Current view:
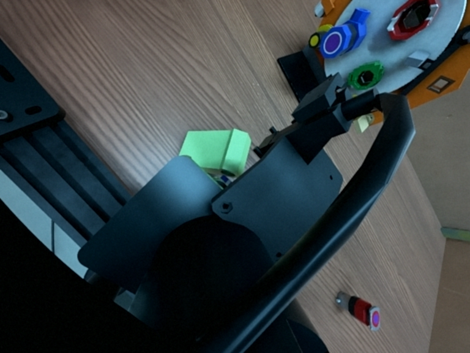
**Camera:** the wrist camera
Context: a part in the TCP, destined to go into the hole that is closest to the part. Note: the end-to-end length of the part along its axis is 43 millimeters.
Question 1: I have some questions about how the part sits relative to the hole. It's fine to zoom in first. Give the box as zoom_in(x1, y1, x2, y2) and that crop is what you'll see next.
zoom_in(190, 120, 290, 220)
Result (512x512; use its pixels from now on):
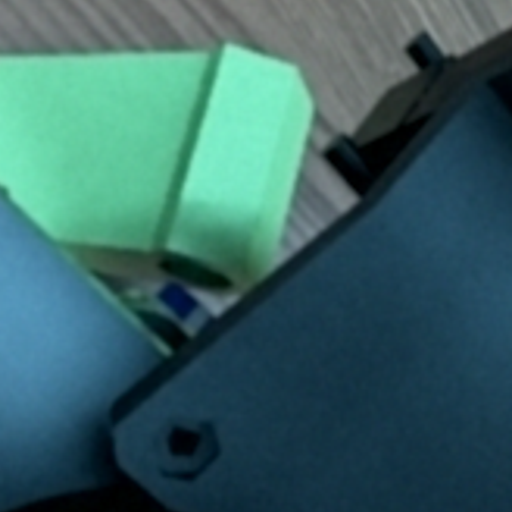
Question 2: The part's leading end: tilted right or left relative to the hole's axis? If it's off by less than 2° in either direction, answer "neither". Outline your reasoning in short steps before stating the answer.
Leading end at [197, 304]
10 mm back along its center line: [168, 336]
If it were straight, that would be at [185, 345]
The difference has a component of 18.7 px left
At about 4.3 px/mm, that's 18.7 / 4.3 = 4.3 mm
Its tail end leans asin(4.3 / 10) = 25° that way, so its leading end points right
So: right
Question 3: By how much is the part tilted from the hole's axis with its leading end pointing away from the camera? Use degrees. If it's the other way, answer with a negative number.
-5
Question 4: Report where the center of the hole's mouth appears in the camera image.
[195, 275]
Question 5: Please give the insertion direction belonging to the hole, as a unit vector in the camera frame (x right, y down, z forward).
[0.26, -0.94, 0.24]
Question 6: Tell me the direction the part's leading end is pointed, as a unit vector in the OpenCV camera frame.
[0.65, -0.74, 0.17]
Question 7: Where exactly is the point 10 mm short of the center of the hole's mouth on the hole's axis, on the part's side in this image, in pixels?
[183, 316]
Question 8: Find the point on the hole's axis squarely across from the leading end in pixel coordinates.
[189, 297]
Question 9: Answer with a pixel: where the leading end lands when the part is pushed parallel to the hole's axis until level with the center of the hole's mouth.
[203, 283]
